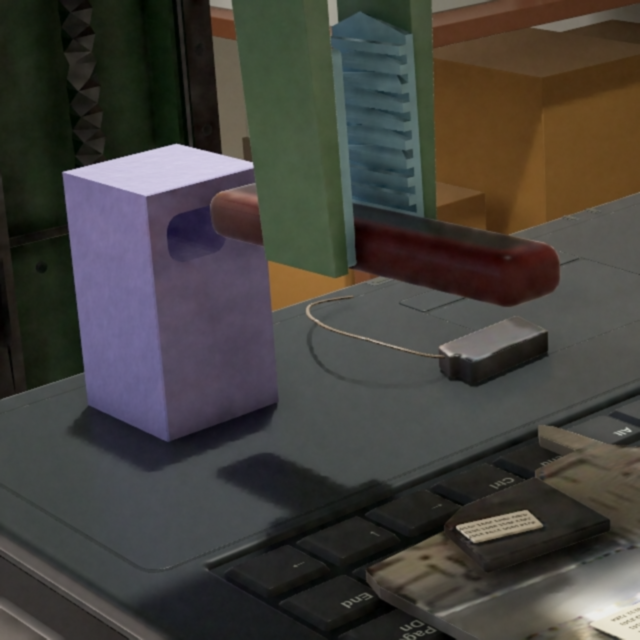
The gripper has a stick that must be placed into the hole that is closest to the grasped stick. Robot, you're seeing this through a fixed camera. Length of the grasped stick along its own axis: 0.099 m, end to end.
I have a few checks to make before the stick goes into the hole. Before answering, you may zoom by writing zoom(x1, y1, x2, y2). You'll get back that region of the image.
zoom(130, 0, 410, 280)
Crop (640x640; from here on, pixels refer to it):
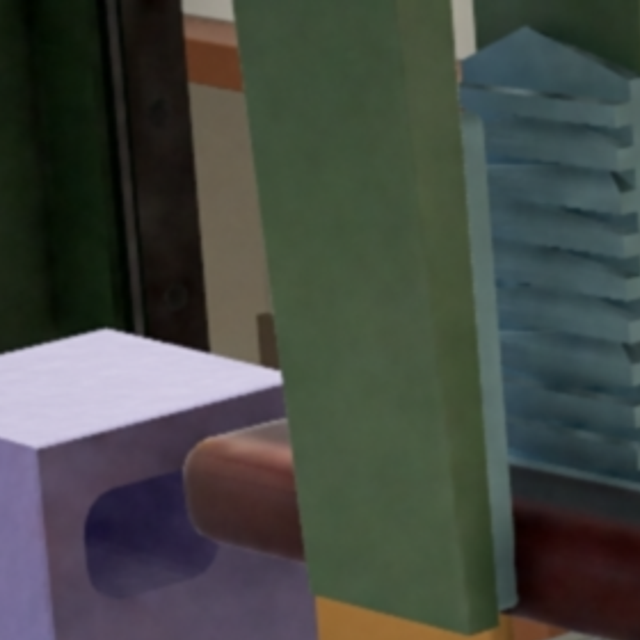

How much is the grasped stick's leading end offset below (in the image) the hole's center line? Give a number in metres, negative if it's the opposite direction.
-0.0080

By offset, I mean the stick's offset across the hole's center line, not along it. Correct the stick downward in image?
Yes

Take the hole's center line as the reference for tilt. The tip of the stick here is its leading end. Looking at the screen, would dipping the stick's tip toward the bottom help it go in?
No

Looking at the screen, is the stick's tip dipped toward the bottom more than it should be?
Yes

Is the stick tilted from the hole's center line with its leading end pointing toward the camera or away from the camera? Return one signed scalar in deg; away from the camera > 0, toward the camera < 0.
+1
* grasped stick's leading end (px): (232, 475)
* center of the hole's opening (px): (152, 534)
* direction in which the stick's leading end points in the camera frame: [-0.63, -0.18, 0.75]
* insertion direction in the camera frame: [-0.64, -0.21, 0.74]
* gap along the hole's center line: 0.0105 m
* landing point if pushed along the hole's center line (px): (171, 458)
